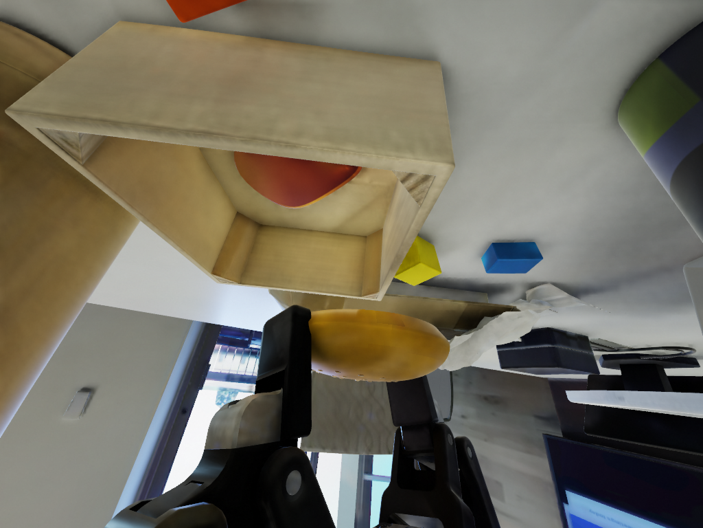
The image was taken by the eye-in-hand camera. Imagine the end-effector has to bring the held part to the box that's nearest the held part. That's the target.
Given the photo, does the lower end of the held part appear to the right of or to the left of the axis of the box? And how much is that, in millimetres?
right, 46 mm

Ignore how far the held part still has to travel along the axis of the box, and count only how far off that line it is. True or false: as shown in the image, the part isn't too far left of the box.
True

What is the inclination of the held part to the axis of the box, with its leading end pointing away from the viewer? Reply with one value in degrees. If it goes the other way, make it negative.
1

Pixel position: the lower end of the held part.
(363, 330)

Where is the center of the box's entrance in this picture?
(282, 251)

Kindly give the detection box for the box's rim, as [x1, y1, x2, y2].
[34, 126, 440, 298]

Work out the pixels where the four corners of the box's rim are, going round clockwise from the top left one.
(34, 126), (440, 174), (376, 298), (219, 281)

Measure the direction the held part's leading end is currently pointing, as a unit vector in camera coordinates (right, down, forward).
[0.08, -0.89, 0.46]

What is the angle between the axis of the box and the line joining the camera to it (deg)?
63°

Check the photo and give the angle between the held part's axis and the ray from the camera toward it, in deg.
79°

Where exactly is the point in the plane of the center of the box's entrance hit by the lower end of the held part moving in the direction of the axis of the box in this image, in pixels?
(368, 258)

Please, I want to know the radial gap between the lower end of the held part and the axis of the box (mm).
47 mm
